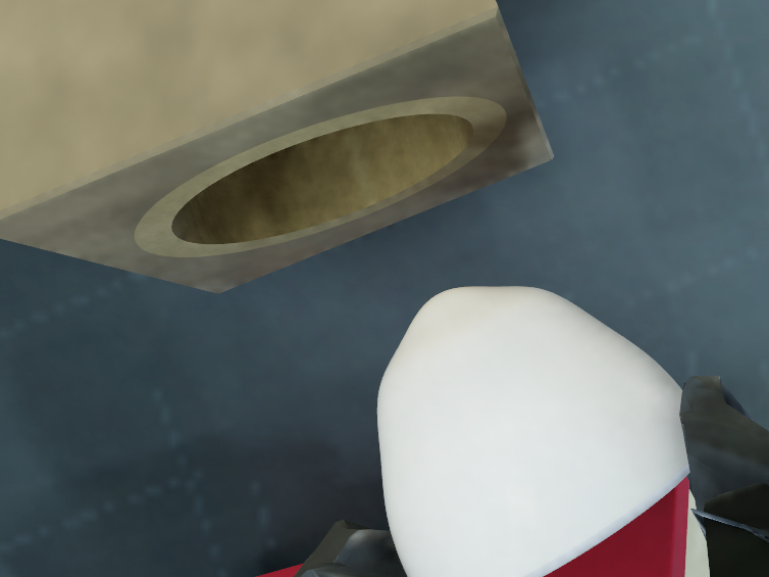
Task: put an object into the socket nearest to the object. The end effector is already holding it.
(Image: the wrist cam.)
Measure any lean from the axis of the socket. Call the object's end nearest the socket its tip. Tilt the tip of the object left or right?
Right
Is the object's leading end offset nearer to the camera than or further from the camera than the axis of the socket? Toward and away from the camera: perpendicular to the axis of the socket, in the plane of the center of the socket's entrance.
nearer
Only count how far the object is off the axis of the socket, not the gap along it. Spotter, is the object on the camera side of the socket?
Yes
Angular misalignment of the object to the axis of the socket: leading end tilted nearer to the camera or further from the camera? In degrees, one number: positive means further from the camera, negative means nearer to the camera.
-5.2
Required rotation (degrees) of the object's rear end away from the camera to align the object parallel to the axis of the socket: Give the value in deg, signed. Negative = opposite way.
-5.2
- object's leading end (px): [436, 295]
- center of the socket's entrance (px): [326, 183]
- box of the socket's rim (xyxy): [172, 113, 473, 244]
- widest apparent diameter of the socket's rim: 317 px
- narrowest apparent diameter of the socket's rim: 83 px
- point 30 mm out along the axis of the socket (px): [406, 405]
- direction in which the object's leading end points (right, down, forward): [-0.51, -0.85, 0.07]
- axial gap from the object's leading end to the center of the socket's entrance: 19.3 mm
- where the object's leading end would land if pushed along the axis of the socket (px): [382, 149]
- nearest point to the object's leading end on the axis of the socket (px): [377, 324]
